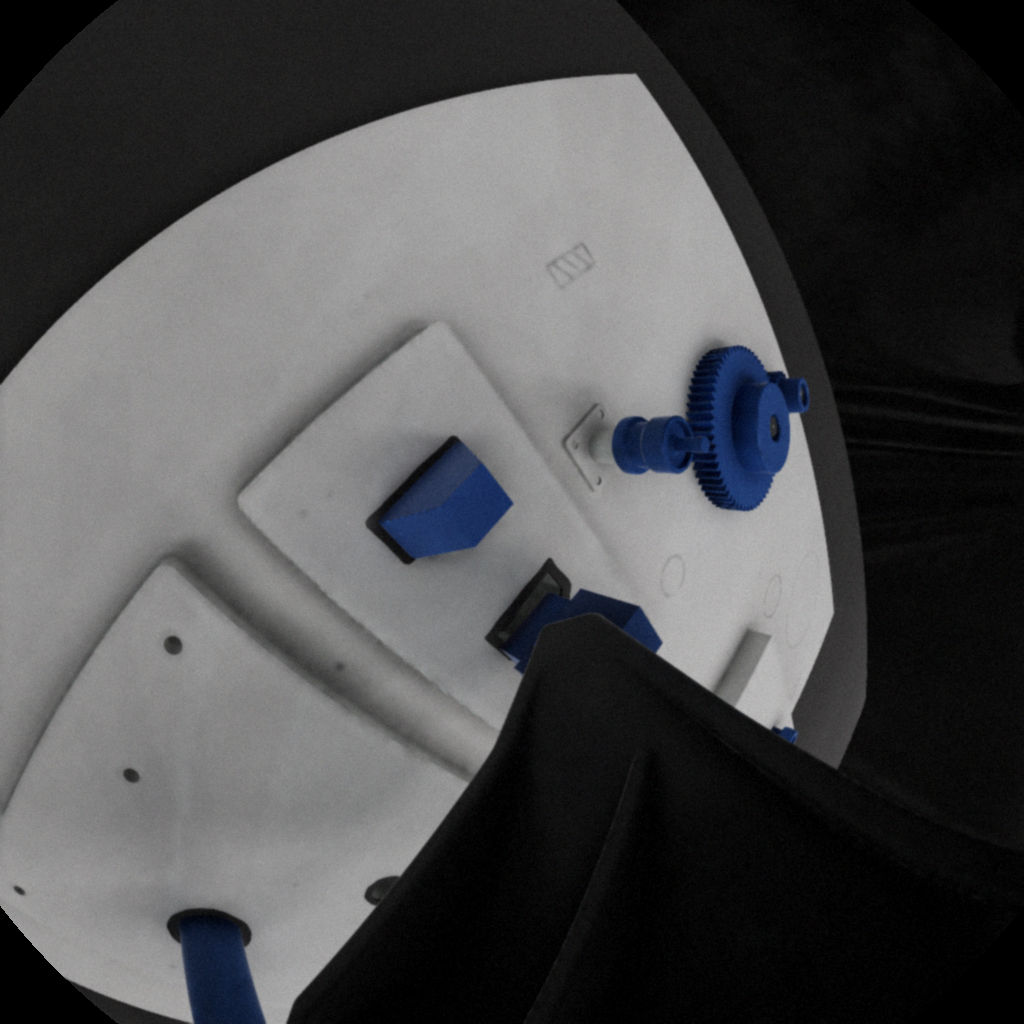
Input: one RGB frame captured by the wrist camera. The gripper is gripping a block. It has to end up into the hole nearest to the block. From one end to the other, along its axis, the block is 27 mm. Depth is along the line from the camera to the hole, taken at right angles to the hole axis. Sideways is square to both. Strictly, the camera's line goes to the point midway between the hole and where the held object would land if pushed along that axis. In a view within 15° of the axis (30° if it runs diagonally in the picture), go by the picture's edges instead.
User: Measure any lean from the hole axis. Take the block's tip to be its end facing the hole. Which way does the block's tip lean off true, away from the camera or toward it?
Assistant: Away
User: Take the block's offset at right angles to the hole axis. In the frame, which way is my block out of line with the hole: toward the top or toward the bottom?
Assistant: bottom
